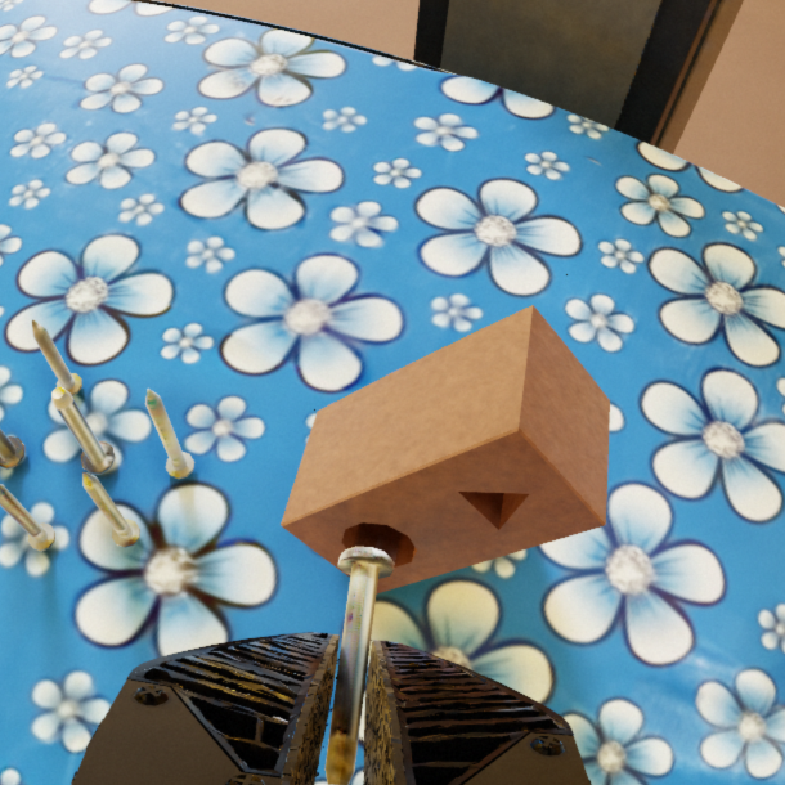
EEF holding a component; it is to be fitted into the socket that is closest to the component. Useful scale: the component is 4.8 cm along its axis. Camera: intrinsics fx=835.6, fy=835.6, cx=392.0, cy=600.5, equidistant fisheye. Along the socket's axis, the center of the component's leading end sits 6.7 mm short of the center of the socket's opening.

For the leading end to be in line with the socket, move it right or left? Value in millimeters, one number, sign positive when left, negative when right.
-2.0
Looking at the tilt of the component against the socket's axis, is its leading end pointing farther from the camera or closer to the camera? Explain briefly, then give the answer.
If it were straight, the component would be seen about 57° from end-on
It's seen about 65° from end-on
Its rear end leans 65 - 57 = 8° farther from the camera, so its leading end points closer to the camera
Answer: closer
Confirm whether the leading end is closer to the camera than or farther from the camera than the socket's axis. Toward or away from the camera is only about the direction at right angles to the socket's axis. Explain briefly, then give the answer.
Leading end at (367, 552), socket at (378, 545)
Gap along the axis ≈ 6.7 mm
Pushed straight in, it lands at (374, 526)
Its miss has a component of 17.6 px closer to the camera
Scale that way ≈ 2.63 px/mm
Offset = 17.6 / 2.63 = 6.7 mm
Answer: closer
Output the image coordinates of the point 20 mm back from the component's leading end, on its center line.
(355, 645)
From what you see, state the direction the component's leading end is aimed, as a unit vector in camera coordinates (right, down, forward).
[0.11, -0.92, 0.37]
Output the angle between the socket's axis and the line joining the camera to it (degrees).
57
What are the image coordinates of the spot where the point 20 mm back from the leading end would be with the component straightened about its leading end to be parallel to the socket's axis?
(347, 637)
